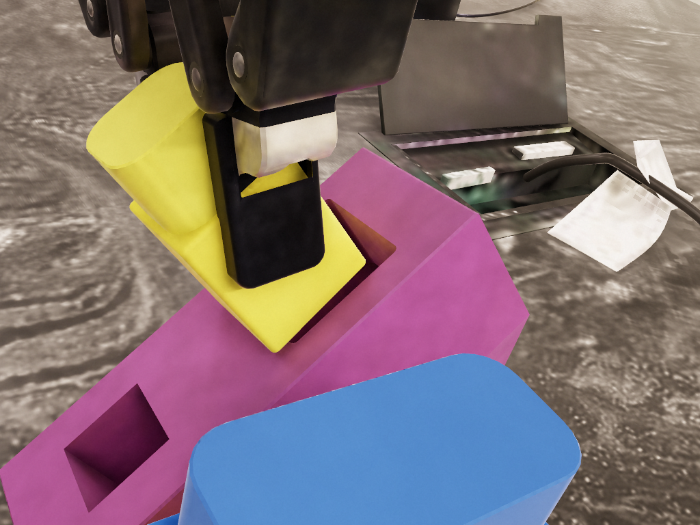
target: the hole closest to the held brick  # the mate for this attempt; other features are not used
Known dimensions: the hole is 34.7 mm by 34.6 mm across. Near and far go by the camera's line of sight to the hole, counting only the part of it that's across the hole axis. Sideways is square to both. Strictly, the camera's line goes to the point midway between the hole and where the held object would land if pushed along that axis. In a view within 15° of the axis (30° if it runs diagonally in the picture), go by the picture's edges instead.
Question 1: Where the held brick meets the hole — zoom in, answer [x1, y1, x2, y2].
[10, 20, 410, 420]
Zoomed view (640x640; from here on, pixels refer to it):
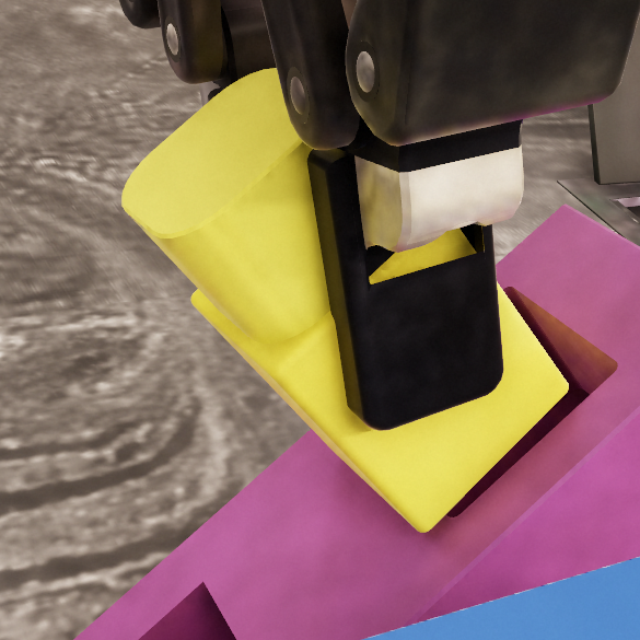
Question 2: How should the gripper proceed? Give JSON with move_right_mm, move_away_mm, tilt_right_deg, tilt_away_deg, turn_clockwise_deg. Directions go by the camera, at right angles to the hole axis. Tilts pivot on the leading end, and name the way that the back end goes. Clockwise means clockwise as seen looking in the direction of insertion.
{"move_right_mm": 7.1, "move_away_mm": 1.7, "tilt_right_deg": 0, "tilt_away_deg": 0, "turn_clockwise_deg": 4}
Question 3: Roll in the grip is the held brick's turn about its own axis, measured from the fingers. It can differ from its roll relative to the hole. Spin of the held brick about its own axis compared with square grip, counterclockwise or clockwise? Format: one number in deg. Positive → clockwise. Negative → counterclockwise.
0
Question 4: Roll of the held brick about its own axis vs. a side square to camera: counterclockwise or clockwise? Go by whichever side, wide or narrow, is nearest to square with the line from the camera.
counterclockwise
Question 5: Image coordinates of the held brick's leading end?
(446, 419)
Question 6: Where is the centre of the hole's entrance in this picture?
(482, 393)
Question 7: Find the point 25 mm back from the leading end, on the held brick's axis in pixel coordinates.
(360, 316)
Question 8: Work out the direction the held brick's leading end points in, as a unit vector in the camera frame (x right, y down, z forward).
[0.45, 0.62, 0.65]
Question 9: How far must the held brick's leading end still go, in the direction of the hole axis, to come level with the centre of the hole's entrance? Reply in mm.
1.8 mm
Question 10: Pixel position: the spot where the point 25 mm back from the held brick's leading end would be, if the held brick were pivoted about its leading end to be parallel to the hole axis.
(361, 316)
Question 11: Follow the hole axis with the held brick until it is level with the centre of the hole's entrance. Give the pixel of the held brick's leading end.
(452, 426)
